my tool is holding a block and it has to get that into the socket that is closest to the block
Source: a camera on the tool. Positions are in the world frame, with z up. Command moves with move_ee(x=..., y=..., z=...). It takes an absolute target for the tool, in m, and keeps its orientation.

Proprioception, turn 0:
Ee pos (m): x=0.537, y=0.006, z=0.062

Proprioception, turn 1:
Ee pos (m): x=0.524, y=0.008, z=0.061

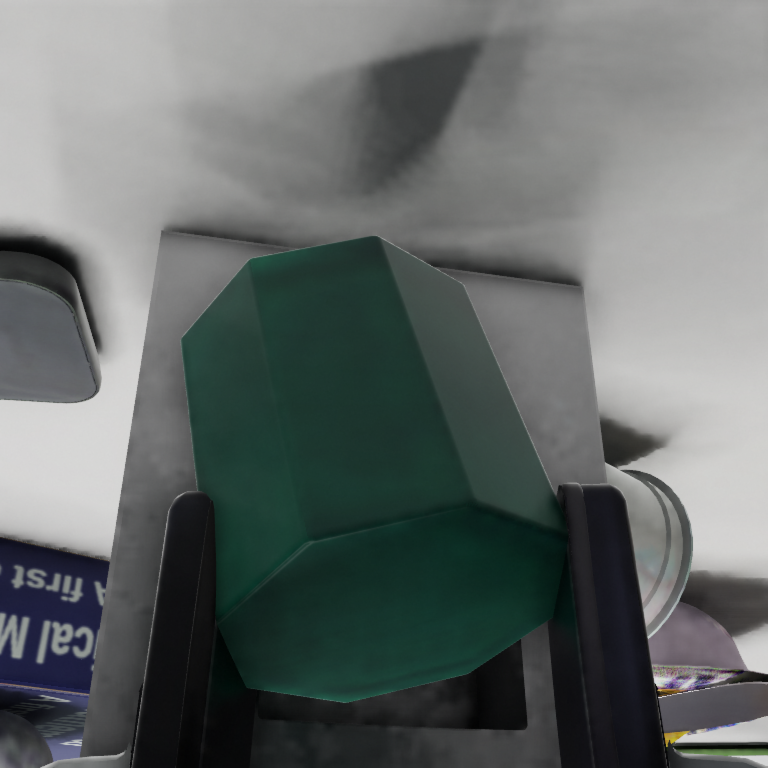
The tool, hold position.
move_ee(x=0.524, y=0.008, z=0.061)
